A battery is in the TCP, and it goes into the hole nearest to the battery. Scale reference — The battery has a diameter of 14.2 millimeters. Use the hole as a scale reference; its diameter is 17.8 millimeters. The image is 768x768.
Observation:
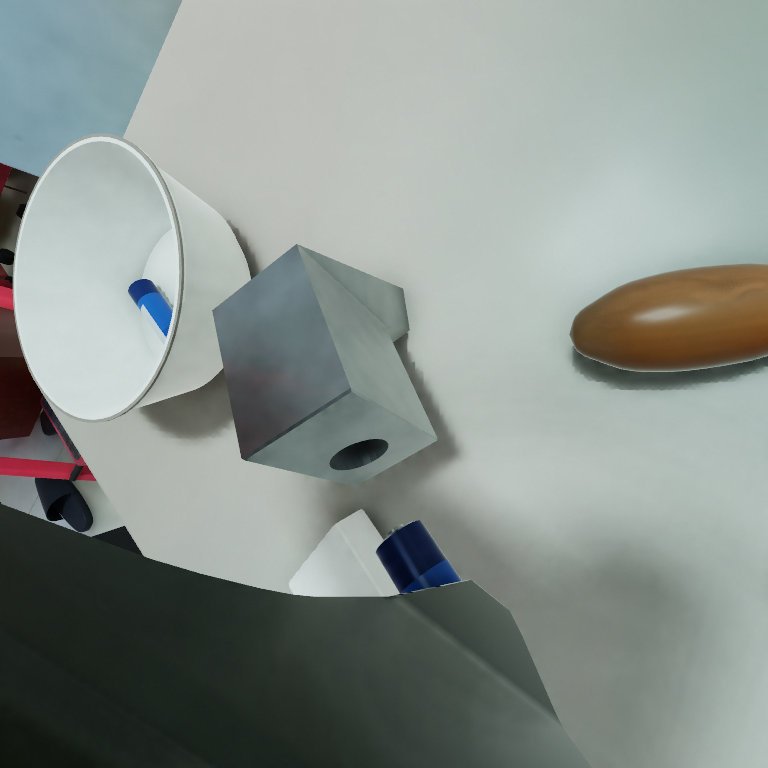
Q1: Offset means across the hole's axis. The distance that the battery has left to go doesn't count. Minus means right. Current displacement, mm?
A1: -2.1 mm

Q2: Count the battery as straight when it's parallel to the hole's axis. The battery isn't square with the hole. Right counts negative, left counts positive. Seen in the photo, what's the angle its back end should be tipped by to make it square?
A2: 12.8°
